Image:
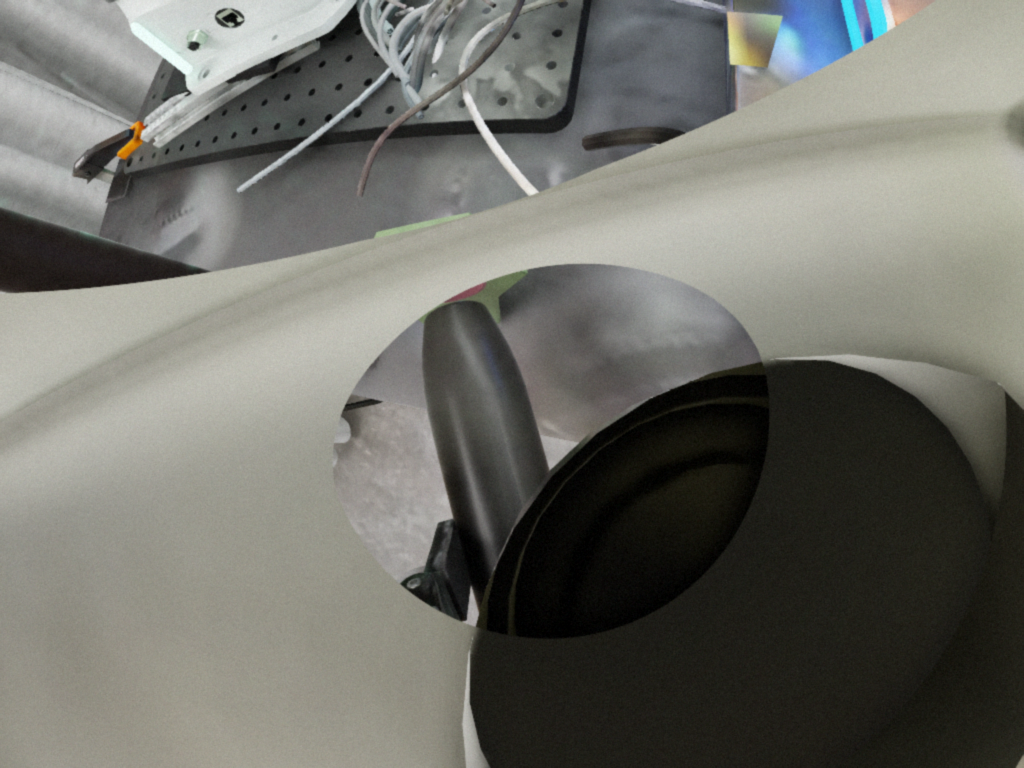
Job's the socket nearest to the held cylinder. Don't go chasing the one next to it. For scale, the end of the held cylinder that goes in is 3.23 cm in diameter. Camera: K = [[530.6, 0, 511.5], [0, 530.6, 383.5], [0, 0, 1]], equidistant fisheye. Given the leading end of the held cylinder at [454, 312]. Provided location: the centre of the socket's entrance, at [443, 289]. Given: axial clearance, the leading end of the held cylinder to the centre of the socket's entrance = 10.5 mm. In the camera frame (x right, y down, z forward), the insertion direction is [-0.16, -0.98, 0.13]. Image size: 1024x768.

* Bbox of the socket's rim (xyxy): [403, 274, 483, 303]
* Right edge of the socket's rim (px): [484, 284]
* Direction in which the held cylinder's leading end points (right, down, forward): [-0.26, -0.95, 0.19]
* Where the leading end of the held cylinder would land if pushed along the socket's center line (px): [450, 287]
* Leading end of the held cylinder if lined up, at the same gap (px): [446, 314]
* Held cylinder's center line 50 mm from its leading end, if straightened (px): [473, 438]
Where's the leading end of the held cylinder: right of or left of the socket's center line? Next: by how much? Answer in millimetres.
Right, 3.1 mm
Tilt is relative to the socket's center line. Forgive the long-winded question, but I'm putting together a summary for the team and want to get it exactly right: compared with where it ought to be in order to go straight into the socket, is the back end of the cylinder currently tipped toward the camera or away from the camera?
Toward
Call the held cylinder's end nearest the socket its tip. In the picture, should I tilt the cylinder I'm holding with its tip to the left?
No
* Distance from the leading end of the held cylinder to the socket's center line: 3.6 mm
